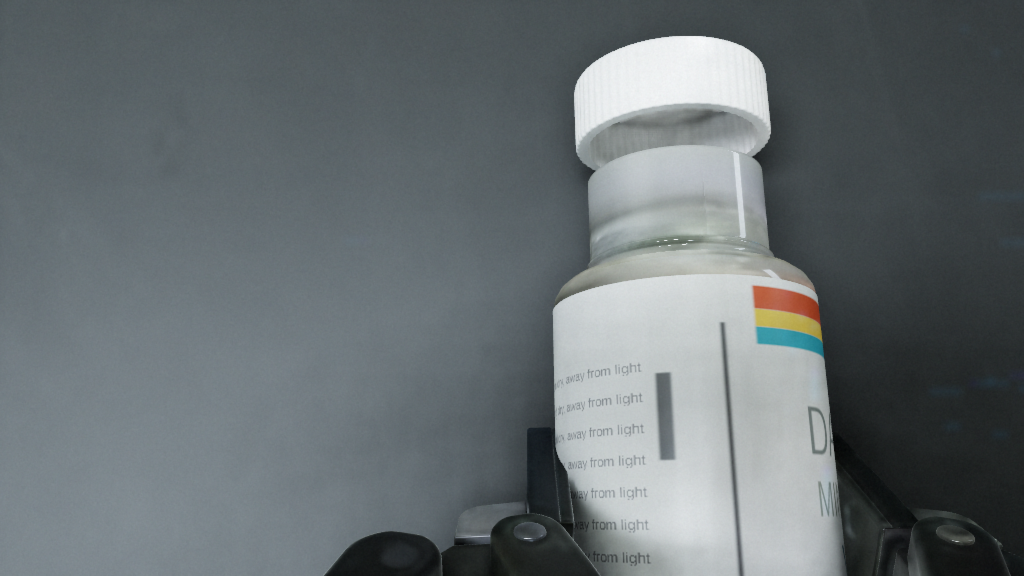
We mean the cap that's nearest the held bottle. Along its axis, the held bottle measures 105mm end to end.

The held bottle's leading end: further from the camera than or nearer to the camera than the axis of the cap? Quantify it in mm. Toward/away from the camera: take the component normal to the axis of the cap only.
nearer, 1.8 mm
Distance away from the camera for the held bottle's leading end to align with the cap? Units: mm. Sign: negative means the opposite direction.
1.8
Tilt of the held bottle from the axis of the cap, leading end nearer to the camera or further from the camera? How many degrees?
further, 1 degree
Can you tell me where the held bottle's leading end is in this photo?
(673, 181)
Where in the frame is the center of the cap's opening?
(671, 146)
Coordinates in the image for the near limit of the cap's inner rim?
(669, 109)
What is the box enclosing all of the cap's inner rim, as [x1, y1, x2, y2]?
[587, 108, 758, 177]
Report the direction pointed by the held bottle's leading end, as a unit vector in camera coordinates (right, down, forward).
[-0.01, -0.96, 0.26]
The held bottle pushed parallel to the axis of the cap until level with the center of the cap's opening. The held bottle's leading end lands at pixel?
(670, 142)
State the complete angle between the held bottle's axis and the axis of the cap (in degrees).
1 degree
